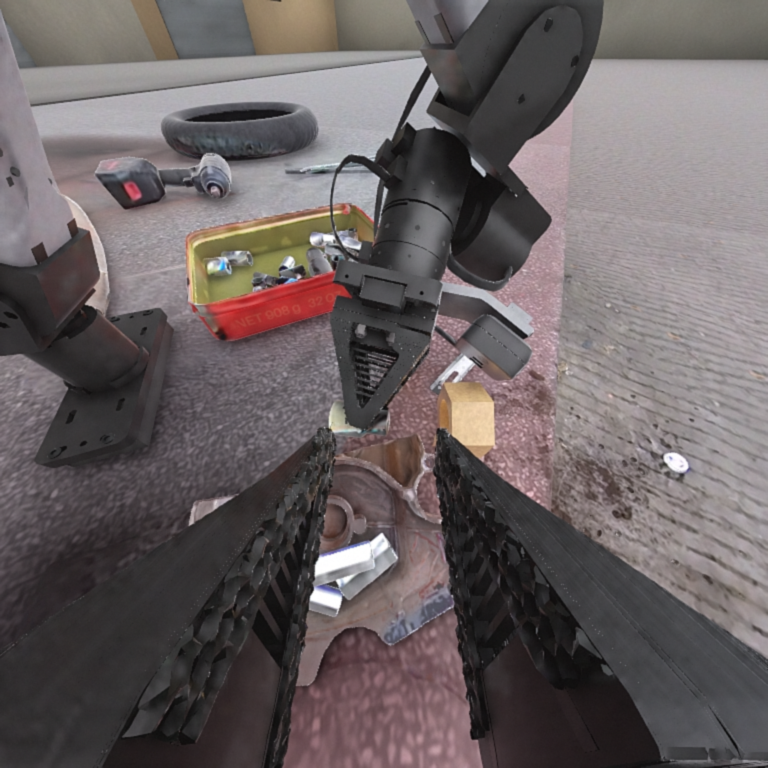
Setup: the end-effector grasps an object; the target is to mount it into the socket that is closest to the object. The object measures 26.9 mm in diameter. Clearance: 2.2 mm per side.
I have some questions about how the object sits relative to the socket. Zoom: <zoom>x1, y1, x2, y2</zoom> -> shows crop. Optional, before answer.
<zoom>290, 350, 480, 540</zoom>
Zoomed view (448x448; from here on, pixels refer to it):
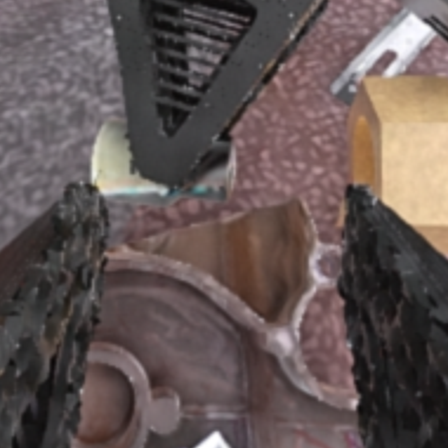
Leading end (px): [231, 172]
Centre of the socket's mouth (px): [362, 165]
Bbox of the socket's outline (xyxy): [352, 116, 374, 215]
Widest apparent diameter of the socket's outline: 99 px
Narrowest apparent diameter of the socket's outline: 22 px
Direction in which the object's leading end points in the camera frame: [0.98, 0.09, -0.16]
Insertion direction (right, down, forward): [1.00, 0.00, -0.01]
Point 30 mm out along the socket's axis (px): [269, 165]
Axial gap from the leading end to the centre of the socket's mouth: 42.5 mm
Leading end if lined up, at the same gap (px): [231, 165]
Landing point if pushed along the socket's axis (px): [363, 172]
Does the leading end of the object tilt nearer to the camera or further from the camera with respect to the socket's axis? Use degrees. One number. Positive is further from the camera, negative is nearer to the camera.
-8
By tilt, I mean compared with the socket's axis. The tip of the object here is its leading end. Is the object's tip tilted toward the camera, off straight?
Yes.
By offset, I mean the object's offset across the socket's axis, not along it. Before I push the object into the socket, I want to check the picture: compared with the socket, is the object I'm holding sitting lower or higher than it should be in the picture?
lower
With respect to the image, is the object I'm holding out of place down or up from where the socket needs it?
down
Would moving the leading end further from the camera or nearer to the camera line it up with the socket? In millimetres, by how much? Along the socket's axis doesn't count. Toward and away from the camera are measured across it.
Can't tell exactly from this view: probably between 5.0 mm nearer and 10.0 mm further. I'd look again from closer, or from another side.
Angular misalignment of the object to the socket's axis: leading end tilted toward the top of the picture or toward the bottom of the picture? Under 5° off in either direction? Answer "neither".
Down
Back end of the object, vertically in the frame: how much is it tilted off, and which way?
6°, up
